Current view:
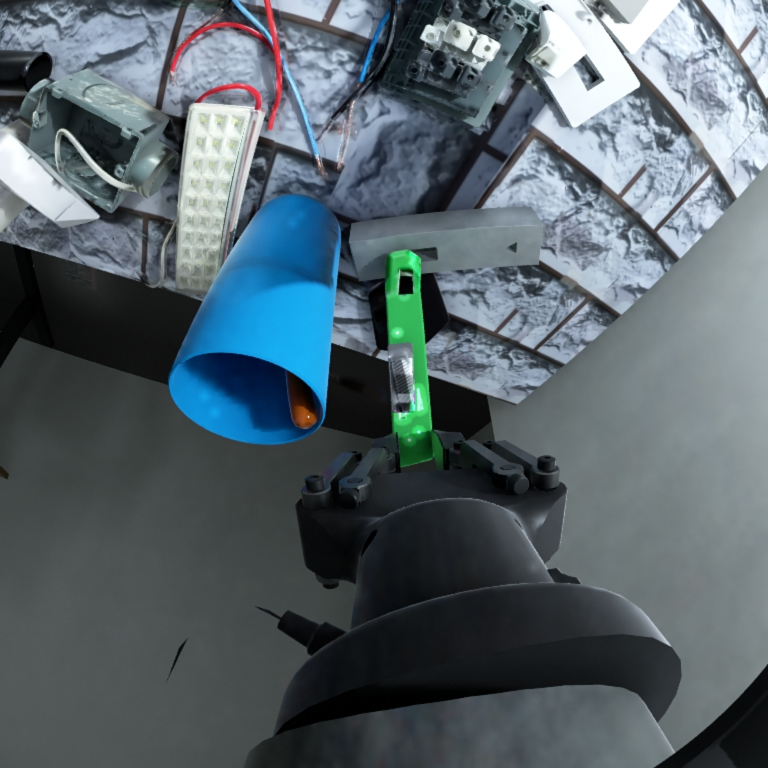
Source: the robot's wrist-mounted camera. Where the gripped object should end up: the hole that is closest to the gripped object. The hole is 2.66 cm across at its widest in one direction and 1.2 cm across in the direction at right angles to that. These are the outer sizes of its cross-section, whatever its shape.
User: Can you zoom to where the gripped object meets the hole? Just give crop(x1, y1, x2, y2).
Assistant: crop(310, 200, 480, 370)
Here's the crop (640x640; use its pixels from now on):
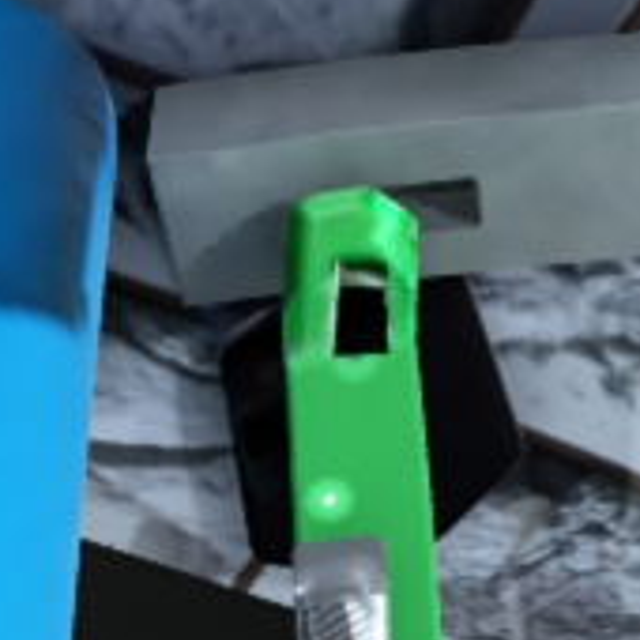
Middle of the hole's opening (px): [413, 208]
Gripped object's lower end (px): [346, 198]
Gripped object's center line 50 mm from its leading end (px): [357, 431]
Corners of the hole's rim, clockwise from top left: [342, 191], [478, 176], [482, 226], [350, 241]
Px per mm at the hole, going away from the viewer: 4.2
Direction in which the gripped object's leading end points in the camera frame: [-0.02, -0.97, 0.24]
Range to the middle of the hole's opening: 28.5 cm
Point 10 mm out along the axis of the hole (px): [417, 237]
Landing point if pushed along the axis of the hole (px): [346, 191]
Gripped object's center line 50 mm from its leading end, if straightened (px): [357, 360]
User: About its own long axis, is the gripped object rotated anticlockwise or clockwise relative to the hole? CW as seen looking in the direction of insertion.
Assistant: Clockwise
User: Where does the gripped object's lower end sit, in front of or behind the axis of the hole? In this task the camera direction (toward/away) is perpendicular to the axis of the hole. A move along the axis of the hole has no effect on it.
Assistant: In front
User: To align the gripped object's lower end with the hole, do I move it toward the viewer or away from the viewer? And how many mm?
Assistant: Away, 5.5 mm
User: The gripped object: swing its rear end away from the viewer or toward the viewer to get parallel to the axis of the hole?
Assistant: Toward
